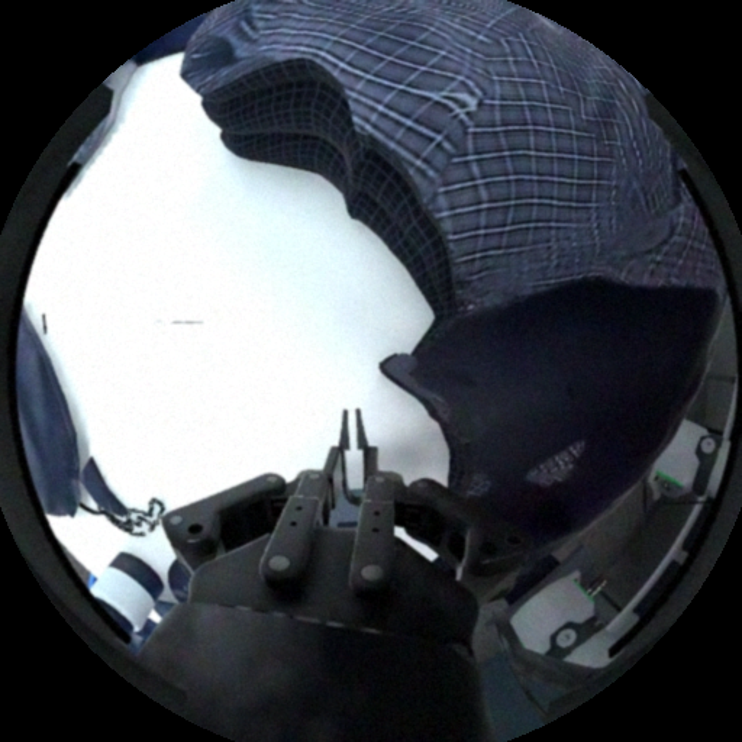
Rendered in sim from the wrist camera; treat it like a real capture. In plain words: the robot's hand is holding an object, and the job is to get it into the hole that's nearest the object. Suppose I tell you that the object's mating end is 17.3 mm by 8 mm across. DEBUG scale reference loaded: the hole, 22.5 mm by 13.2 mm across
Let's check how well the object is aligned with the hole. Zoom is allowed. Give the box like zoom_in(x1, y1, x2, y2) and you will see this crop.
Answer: zoom_in(290, 410, 450, 570)
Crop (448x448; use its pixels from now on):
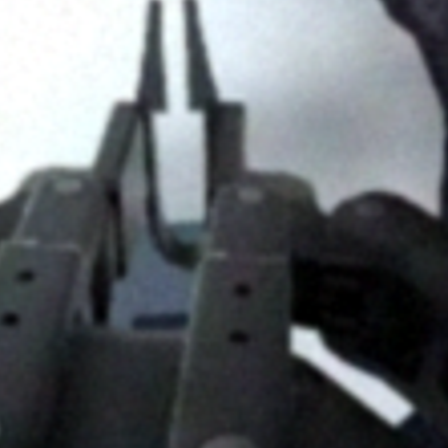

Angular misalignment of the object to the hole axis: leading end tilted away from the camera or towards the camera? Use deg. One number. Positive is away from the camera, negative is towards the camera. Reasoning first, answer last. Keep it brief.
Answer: If it were straight, the object would be seen about 54° from end-on
It's seen about 39° from end-on
Its back end leans 54 - 39 = 15° towards the camera, so its leading end points away from the camera
So: +15

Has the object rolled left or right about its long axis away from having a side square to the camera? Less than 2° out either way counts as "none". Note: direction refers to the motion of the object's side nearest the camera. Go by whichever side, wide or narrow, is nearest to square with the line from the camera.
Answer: left
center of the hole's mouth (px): (173, 328)
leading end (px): (187, 260)
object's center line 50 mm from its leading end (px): (177, 108)
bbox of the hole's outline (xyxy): [130, 310, 218, 346]
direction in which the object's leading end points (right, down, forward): [0.01, 0.92, 0.39]
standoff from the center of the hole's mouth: 25.3 mm
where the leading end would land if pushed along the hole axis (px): (191, 335)
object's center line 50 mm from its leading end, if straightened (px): (179, 77)
